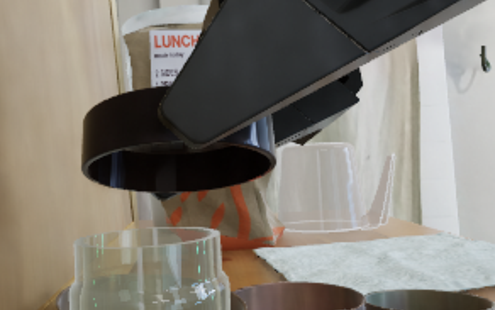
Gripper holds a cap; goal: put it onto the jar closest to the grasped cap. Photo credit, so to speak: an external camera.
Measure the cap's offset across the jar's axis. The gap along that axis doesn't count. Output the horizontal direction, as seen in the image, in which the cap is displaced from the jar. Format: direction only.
right

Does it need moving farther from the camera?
Yes.

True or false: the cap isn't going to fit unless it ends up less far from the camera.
False

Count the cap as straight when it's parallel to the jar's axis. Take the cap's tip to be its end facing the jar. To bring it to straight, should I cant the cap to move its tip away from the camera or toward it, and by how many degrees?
Tip away from the camera, 16°

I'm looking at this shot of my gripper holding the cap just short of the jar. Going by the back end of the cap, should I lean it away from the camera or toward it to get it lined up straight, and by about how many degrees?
Toward the camera, 16°

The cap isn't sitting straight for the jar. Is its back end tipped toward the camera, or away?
Away
